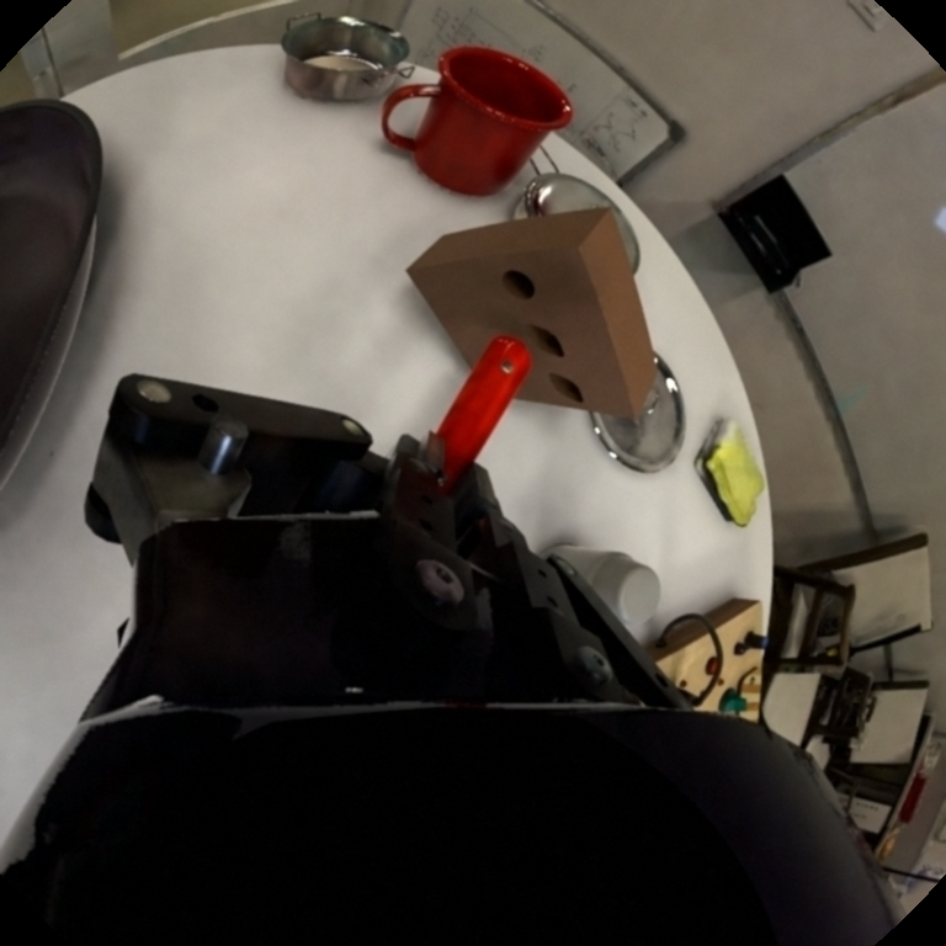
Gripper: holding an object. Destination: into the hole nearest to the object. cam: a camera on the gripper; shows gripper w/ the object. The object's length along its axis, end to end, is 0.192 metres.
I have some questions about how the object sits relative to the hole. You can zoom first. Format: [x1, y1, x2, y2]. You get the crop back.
[410, 270, 610, 470]
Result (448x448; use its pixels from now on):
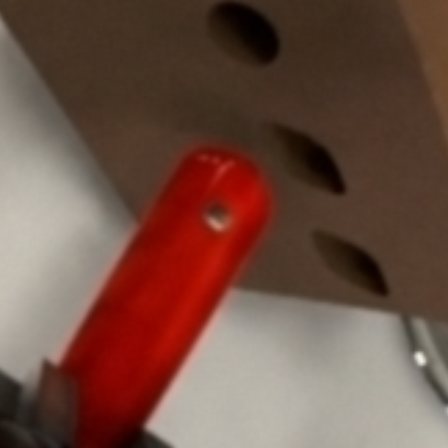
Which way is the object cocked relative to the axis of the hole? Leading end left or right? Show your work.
Leading end at (243, 161)
50 mm back along its center line: (109, 381)
If it were straight, that would be at (93, 368)
The difference has a component of 20.0 px right
At about 6.21 px/mm, that's 20.0 / 6.21 = 3.2 mm
Its tail end leans asin(3.2 / 50) = 4° that way, so its leading end points left
Answer: Left
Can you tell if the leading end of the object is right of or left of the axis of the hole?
Left
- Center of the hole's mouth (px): (302, 158)
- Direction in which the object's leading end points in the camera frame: [0.47, -0.83, 0.28]
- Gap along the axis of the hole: 9.7 mm
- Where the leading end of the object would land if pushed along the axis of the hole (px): (267, 128)
